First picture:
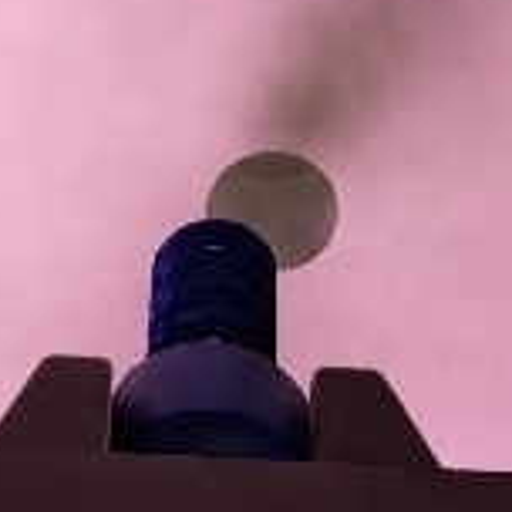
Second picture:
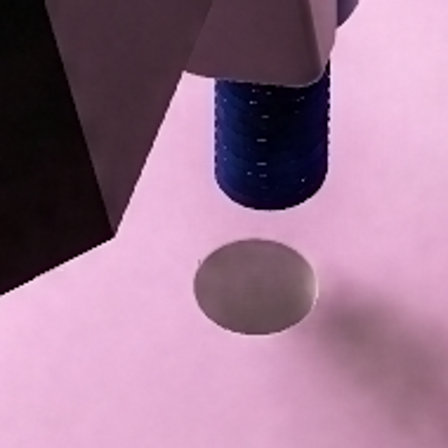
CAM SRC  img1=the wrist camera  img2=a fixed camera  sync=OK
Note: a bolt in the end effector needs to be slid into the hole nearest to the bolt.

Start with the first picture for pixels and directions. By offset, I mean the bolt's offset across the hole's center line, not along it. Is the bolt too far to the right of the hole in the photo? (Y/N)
N

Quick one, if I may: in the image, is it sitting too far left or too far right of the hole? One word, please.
left

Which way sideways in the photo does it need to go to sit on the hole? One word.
right
